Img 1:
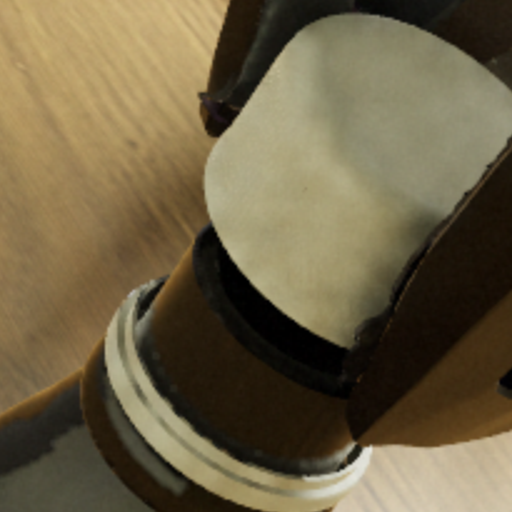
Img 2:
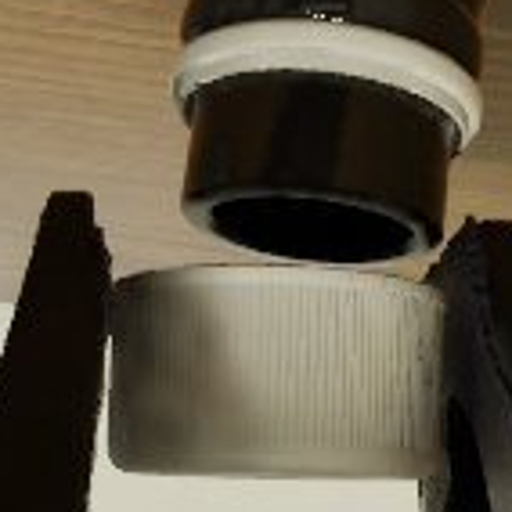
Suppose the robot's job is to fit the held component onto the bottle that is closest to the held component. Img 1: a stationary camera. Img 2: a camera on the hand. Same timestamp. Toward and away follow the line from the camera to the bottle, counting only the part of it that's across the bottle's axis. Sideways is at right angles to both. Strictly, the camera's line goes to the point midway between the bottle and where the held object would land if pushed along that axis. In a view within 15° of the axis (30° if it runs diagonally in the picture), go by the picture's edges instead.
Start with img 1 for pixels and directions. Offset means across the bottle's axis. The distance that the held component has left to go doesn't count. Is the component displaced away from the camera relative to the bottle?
Yes
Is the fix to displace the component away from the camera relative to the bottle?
No
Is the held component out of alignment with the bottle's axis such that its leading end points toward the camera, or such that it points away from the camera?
Away
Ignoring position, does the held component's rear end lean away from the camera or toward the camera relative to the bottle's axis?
Toward
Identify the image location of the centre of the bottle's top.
(308, 299)
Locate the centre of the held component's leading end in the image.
(343, 235)
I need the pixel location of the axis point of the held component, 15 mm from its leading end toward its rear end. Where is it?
(428, 126)
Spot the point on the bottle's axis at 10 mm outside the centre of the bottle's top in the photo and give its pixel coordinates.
(363, 224)
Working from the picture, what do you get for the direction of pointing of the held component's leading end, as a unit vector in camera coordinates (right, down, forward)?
[-0.43, 0.65, 0.63]
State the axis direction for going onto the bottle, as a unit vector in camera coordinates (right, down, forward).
[-0.47, 0.71, 0.53]
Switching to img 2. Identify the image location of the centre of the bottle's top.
(310, 232)
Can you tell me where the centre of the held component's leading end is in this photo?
(278, 292)
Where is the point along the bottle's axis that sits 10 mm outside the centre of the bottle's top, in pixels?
(298, 338)
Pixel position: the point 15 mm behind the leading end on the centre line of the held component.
(273, 463)
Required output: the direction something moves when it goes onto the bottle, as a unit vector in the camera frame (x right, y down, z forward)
[0.11, -0.95, 0.29]
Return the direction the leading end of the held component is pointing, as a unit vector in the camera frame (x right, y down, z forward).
[0.02, -0.98, 0.19]
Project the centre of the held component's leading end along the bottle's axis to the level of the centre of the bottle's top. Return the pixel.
(287, 224)
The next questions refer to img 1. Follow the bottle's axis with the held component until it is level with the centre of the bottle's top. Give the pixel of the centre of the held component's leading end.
(309, 282)
